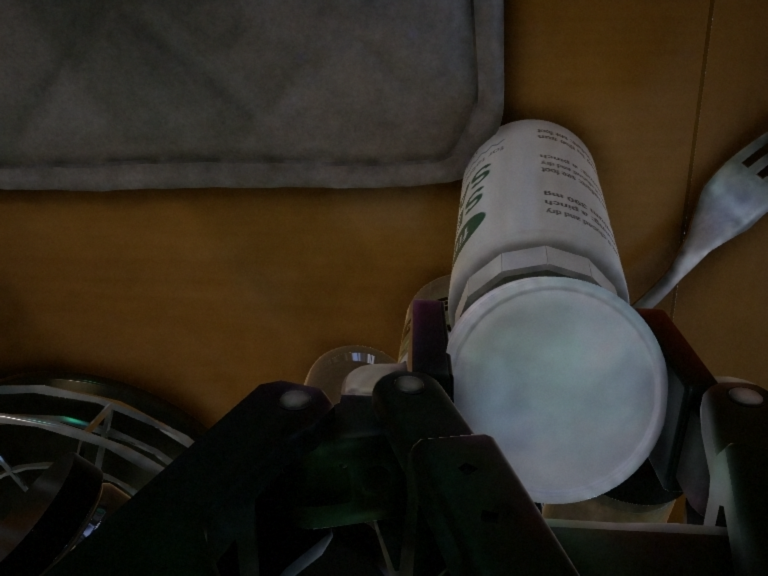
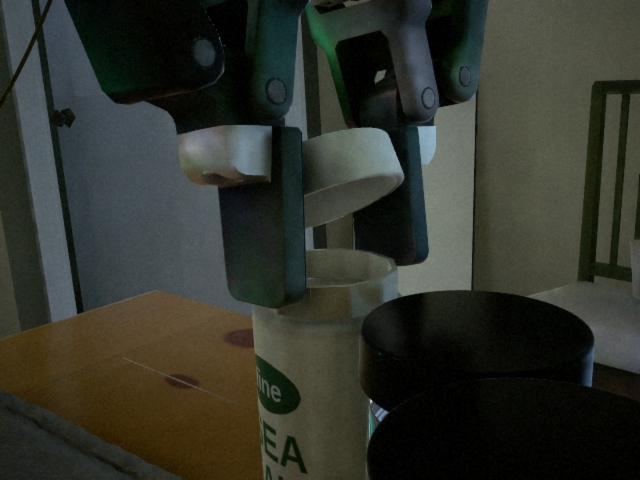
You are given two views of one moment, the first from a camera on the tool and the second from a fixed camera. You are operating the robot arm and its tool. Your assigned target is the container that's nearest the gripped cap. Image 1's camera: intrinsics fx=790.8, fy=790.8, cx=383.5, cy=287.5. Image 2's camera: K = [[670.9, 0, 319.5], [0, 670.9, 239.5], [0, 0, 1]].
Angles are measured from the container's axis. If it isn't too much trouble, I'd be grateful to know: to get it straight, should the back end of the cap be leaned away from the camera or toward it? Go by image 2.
Toward
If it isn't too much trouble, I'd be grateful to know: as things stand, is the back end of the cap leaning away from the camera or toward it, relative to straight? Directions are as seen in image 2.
Away
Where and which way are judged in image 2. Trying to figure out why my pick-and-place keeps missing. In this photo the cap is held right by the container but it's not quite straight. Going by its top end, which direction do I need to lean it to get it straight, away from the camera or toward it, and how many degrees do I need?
Toward the camera, 24°
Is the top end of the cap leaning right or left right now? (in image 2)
Left
